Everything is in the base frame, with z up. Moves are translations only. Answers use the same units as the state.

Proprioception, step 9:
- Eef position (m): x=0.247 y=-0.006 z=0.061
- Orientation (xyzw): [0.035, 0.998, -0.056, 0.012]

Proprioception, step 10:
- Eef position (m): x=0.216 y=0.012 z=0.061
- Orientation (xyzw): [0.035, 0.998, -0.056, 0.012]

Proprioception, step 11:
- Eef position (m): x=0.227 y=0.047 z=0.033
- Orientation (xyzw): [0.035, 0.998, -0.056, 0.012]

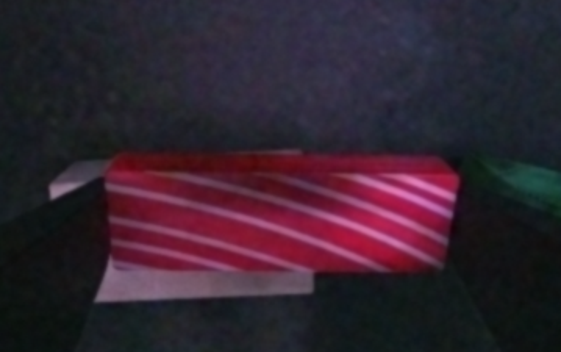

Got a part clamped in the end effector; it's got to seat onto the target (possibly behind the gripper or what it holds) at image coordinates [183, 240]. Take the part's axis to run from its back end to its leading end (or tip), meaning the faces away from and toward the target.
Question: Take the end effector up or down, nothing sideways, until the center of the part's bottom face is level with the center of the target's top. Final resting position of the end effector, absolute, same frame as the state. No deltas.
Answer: x=0.227 y=0.047 z=0.021
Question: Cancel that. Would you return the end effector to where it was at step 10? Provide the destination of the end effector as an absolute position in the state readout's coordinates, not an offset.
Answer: x=0.216 y=0.012 z=0.061
